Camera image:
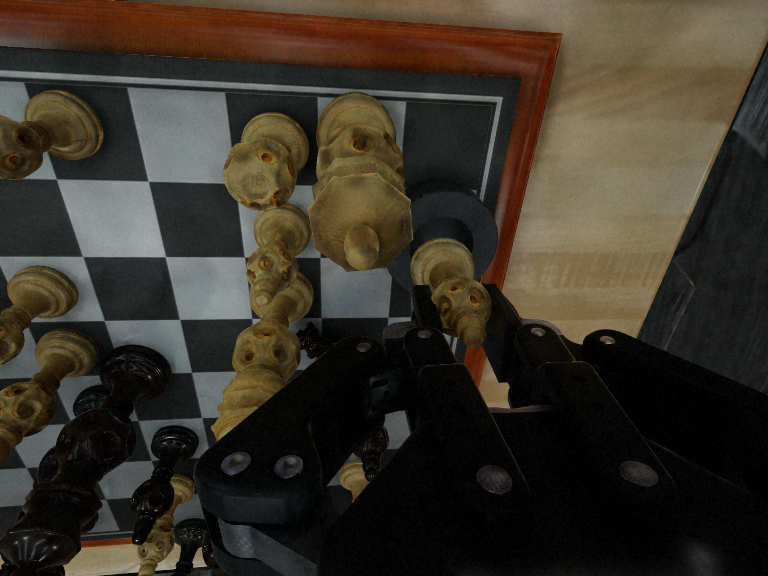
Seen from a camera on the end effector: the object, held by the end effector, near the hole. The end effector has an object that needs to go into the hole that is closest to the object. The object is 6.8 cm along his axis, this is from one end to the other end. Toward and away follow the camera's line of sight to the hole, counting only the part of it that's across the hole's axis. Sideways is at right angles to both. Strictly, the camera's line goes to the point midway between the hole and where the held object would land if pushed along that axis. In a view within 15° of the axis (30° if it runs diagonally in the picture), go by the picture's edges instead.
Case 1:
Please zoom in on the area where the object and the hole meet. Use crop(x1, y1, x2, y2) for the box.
crop(250, 170, 560, 480)
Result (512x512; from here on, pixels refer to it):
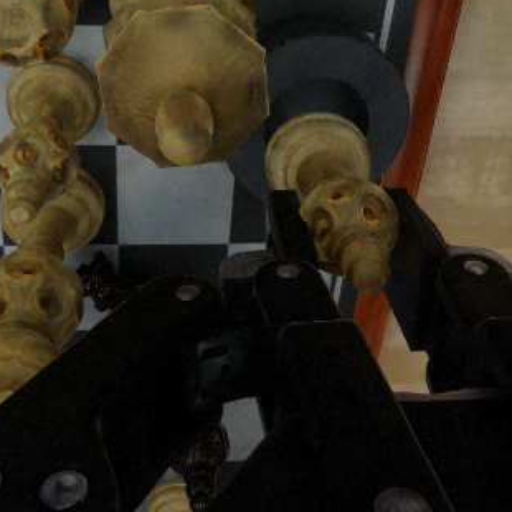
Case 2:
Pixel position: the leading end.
(315, 160)
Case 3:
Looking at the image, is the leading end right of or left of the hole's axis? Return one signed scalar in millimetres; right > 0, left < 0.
-4.0
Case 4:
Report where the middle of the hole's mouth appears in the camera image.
(315, 128)
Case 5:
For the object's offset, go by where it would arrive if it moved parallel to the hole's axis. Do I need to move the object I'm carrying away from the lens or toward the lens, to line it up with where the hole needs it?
I need to move it away from the lens.
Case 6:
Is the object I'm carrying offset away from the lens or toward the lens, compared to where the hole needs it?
It's offset toward the lens.
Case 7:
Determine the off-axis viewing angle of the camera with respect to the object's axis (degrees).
22
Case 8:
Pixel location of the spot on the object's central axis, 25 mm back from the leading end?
(332, 195)
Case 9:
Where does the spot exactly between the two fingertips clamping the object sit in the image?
(334, 226)
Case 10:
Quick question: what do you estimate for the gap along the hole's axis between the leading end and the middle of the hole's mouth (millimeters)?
22.2
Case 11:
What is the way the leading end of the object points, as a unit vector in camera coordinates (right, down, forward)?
[-0.04, -0.38, 0.92]
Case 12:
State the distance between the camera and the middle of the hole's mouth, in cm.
21.7 cm
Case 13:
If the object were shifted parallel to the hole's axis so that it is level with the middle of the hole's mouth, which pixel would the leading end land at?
(299, 124)
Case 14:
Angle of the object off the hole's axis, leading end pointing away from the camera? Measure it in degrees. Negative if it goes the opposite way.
10
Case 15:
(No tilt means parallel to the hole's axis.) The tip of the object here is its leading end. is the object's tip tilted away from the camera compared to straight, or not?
yes
